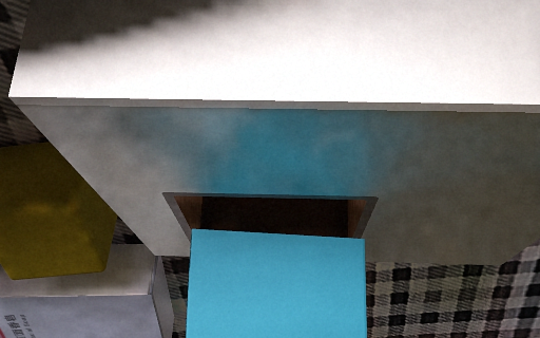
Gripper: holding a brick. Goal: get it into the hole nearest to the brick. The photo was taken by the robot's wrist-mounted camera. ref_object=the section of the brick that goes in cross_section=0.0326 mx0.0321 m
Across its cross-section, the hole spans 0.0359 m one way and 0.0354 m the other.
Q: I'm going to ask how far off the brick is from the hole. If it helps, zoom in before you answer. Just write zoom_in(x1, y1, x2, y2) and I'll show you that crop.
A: zoom_in(120, 18, 440, 338)
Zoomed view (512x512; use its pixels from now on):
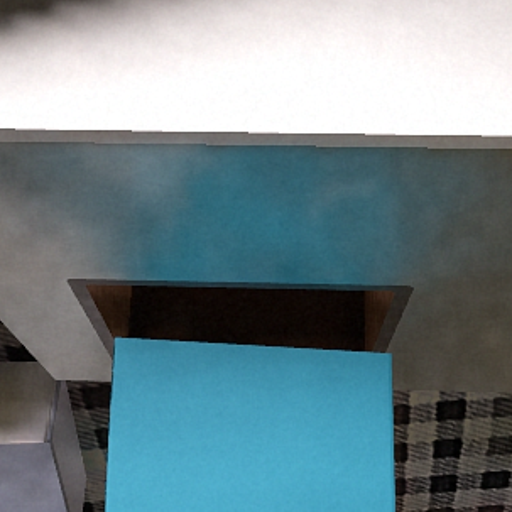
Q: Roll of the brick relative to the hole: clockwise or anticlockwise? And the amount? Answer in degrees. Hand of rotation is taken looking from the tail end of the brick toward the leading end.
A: Clockwise, 8.5°
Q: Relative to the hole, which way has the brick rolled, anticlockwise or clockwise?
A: Clockwise
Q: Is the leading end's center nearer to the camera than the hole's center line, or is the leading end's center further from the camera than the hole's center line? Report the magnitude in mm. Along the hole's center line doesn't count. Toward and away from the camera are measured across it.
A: 0 mm
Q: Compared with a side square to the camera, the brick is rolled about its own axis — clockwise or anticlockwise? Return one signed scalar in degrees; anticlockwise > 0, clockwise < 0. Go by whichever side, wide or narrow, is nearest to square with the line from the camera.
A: -5.6
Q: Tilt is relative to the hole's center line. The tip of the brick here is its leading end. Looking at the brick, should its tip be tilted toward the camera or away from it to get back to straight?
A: away
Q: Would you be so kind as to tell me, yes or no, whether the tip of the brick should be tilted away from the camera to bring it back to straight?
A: Yes
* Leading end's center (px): [238, 363]
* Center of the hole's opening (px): [242, 332]
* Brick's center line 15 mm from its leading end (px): [234, 483]
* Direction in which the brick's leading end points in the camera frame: [0.03, -0.96, 0.27]
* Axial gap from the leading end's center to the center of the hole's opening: 4 mm
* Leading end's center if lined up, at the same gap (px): [240, 363]
